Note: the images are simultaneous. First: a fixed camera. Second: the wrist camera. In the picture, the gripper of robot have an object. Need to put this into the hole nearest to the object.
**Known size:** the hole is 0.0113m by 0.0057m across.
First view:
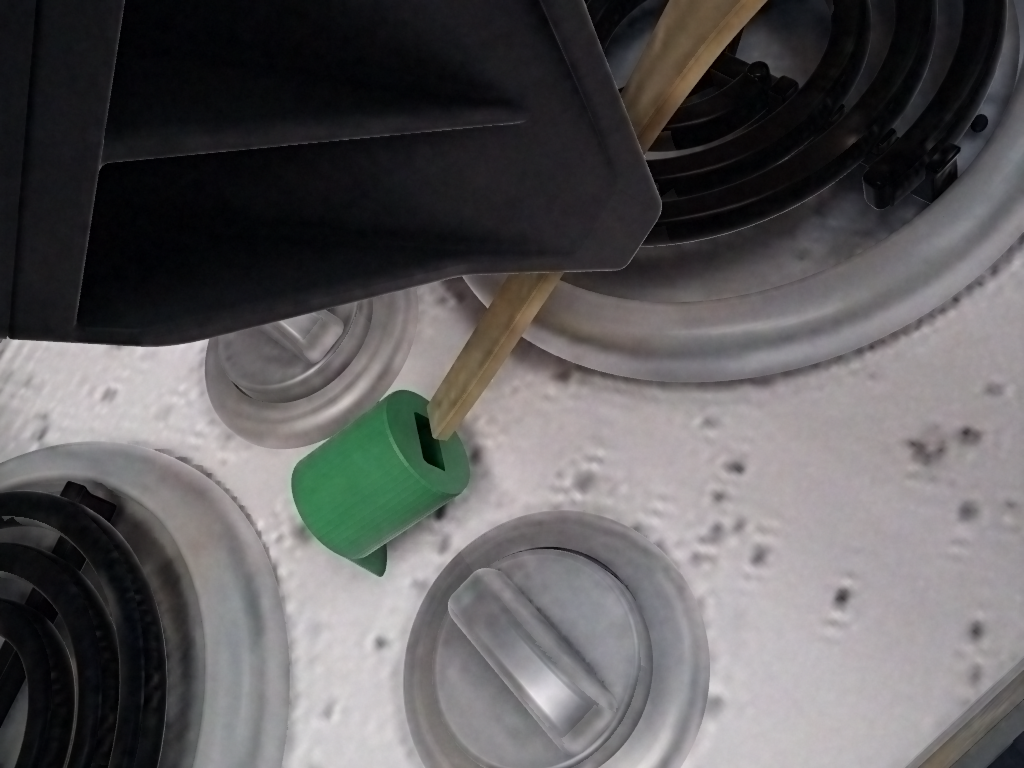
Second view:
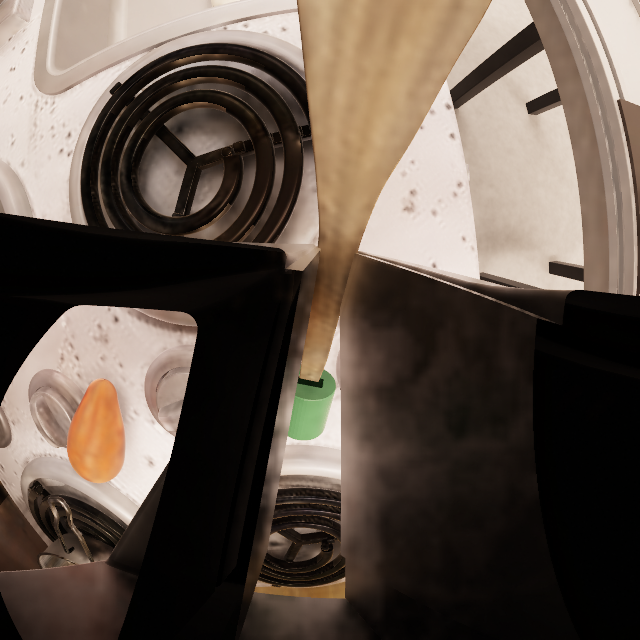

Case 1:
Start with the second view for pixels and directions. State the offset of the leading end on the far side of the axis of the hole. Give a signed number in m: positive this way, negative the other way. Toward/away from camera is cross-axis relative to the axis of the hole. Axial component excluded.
-0.0026
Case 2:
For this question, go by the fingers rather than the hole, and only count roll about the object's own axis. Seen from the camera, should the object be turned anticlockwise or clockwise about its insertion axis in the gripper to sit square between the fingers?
Anticlockwise
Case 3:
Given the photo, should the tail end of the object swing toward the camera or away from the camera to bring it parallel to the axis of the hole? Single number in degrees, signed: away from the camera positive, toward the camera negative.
23
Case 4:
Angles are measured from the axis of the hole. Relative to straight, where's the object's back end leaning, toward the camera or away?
It's leaning toward the camera.
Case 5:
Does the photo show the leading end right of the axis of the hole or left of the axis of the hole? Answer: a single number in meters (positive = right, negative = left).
-0.0002
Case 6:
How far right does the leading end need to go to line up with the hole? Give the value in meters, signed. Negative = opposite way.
0.0002
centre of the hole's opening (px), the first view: (429, 440)
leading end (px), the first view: (436, 422)
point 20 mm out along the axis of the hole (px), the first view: (515, 381)
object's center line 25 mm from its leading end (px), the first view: (500, 325)
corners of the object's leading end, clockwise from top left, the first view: (426, 404), (440, 407), (447, 441), (432, 439)
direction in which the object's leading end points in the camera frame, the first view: [-0.45, 0.64, 0.62]
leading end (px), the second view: (309, 376)
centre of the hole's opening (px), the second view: (309, 380)
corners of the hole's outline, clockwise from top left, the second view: (296, 373), (323, 379), (322, 388), (294, 382)
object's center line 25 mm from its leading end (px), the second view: (317, 341)
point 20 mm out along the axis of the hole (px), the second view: (317, 339)
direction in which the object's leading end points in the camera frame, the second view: [-0.12, 0.60, 0.79]
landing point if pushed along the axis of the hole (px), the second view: (307, 385)
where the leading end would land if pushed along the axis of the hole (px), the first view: (419, 434)
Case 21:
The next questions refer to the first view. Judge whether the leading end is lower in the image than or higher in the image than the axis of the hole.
higher
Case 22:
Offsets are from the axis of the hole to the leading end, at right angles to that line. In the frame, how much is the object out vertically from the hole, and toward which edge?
1.9 mm, toward the top edge
